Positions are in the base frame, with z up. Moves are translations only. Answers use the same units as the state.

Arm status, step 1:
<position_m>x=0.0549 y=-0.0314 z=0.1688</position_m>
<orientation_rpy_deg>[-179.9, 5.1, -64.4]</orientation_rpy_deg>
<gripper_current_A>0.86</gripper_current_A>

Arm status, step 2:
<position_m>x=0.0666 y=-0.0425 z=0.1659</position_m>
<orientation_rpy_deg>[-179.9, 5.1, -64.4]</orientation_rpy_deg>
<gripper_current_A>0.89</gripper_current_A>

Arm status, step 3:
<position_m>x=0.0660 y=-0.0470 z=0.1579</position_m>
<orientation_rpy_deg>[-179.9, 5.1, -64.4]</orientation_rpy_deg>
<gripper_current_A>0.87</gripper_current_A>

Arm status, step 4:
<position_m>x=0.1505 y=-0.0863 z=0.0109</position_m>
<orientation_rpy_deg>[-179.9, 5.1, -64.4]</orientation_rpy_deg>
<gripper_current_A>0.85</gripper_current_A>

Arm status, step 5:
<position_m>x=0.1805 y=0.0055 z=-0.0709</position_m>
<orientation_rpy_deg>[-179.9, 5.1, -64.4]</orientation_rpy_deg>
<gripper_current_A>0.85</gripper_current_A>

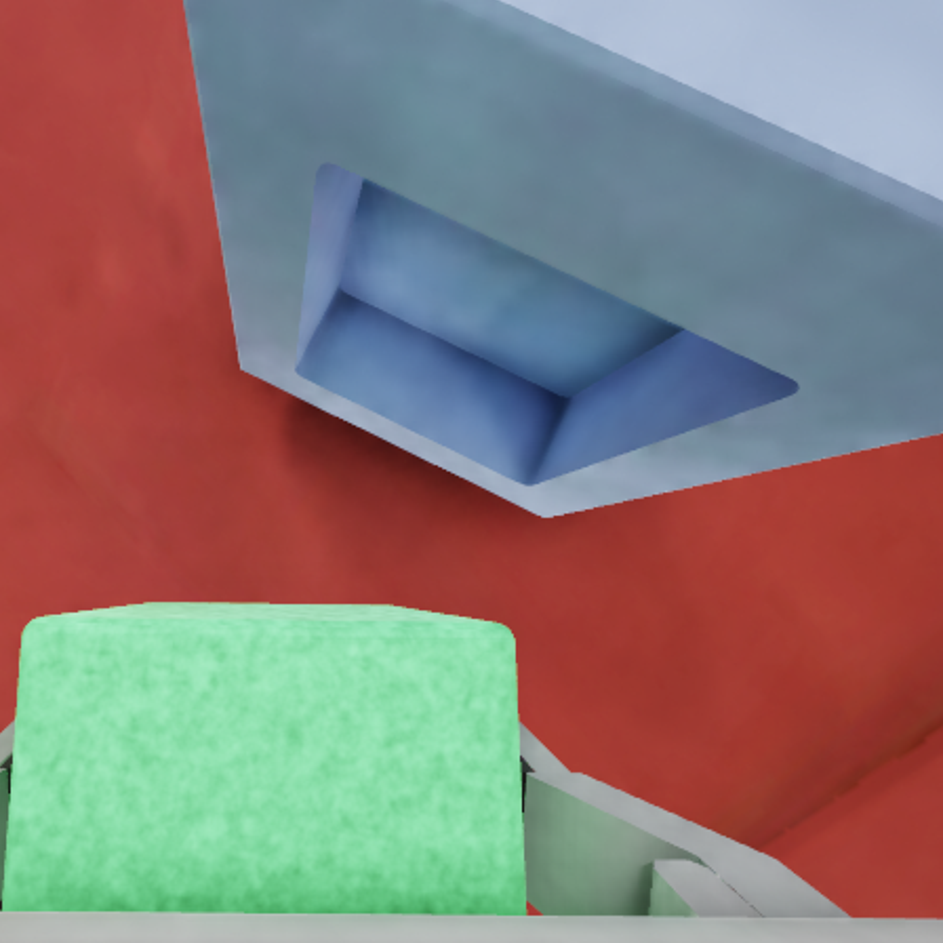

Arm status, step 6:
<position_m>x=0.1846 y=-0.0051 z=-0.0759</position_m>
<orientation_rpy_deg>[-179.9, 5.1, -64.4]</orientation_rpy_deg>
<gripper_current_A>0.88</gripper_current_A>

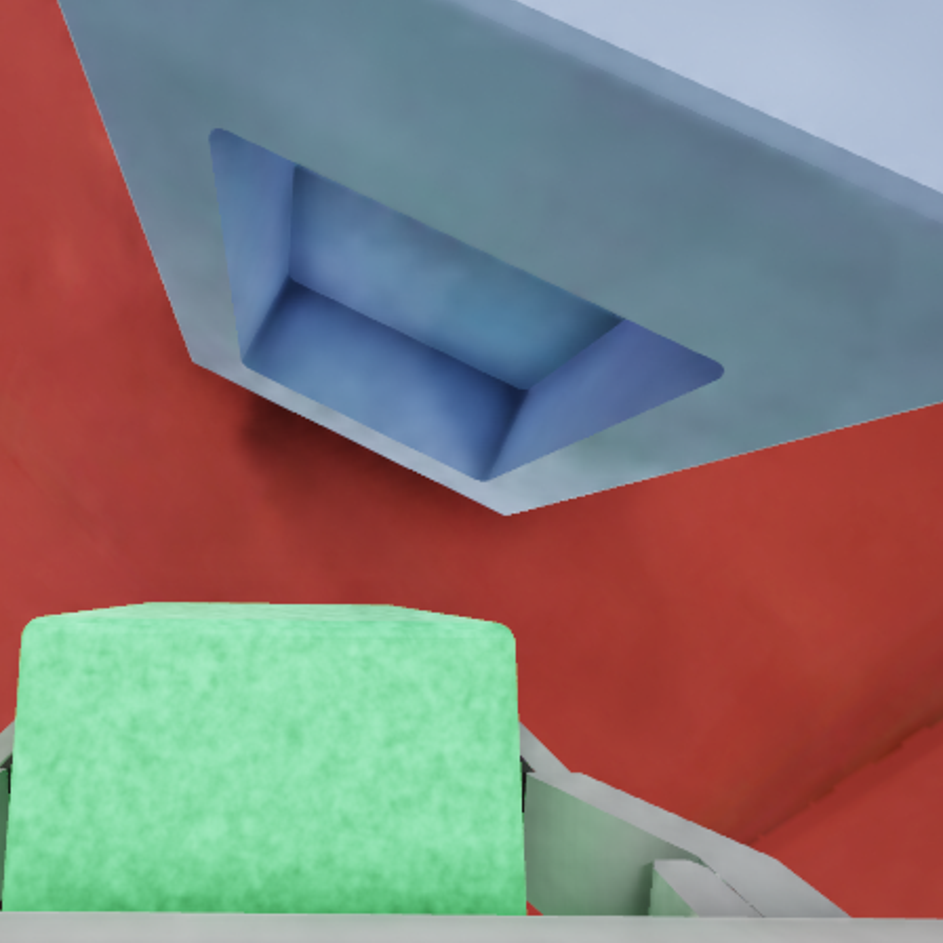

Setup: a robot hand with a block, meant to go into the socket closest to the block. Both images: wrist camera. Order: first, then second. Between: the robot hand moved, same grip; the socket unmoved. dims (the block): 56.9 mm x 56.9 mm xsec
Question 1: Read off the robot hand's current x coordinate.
0.1846
